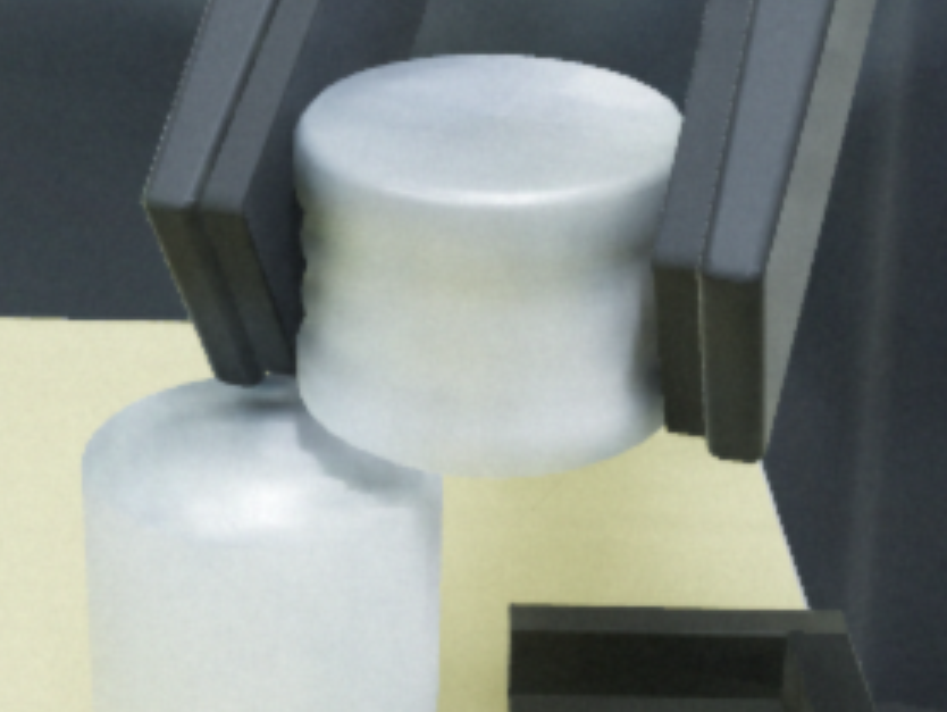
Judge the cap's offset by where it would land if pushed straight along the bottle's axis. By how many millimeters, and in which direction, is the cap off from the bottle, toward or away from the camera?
4 mm away from the camera
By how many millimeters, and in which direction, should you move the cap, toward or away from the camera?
4 mm toward the camera
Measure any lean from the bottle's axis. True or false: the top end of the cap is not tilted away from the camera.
True
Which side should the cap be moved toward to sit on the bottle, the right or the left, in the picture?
left
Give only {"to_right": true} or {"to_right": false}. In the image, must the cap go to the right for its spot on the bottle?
{"to_right": false}
